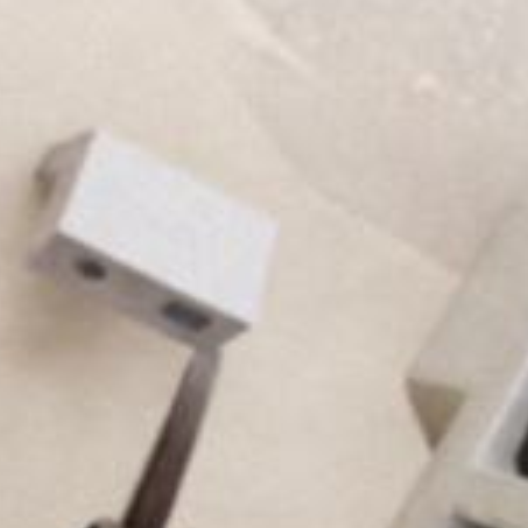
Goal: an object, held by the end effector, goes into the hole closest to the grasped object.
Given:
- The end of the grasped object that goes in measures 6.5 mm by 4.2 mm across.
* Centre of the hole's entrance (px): (184, 316)
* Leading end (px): (211, 346)
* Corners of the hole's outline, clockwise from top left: (154, 312), (172, 298), (215, 319), (196, 332)
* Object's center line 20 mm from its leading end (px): (176, 438)
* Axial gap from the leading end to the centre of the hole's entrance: 4.3 mm
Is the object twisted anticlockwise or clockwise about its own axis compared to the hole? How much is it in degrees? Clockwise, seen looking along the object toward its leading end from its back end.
Unclear from this view: somewhere between 3° clockwise and 47° anticlockwise. A closer look or another angle would help.
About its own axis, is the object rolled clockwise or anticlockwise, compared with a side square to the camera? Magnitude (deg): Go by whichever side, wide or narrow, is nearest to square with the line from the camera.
Hard to tell from this view: somewhere between 34° clockwise and 16° anticlockwise. I'd look again from closer, or from another side.
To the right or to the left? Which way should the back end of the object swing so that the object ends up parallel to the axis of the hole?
Right
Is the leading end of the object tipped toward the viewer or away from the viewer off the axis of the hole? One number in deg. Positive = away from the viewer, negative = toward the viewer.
-13
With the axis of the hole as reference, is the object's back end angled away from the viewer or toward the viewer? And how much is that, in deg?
13° away
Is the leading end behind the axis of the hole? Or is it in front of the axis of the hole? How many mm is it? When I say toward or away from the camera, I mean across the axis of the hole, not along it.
2.0 mm behind
